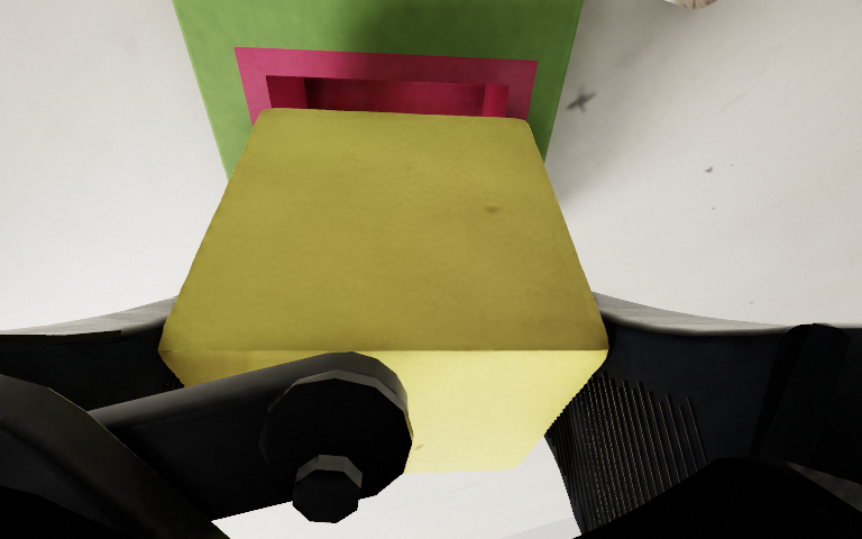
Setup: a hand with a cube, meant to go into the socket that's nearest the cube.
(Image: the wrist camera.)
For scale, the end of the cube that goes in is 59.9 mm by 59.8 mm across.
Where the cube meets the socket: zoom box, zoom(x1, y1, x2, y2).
zoom(150, 0, 620, 470)
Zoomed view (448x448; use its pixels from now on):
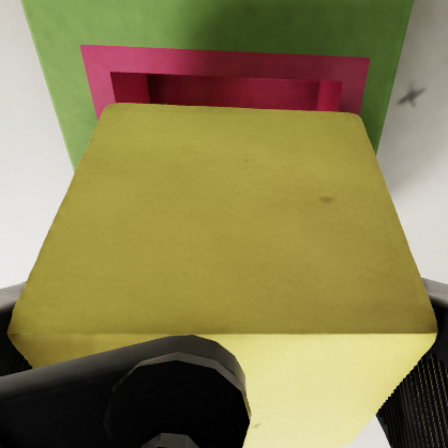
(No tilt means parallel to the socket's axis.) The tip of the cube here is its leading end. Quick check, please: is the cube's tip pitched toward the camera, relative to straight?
Yes
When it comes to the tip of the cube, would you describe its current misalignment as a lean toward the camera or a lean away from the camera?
Toward
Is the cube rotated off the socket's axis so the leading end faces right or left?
left
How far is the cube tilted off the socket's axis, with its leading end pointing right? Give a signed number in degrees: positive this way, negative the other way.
-2.4
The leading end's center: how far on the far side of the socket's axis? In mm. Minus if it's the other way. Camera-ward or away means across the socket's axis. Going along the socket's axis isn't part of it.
1.6
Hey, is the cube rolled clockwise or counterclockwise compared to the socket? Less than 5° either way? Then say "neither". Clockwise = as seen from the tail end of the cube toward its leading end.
neither
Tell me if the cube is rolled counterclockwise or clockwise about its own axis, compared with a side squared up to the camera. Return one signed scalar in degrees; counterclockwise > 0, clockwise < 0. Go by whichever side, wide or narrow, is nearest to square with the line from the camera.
0.4
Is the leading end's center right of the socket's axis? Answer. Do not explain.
yes
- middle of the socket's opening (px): [229, 179]
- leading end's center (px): [235, 202]
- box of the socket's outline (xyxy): [108, 71, 343, 256]
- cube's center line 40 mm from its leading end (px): [233, 320]
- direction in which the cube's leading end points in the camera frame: [-0.05, -0.76, 0.65]
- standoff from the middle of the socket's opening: 10.0 mm
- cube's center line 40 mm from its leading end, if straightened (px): [227, 303]
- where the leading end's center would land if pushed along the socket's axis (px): [236, 185]
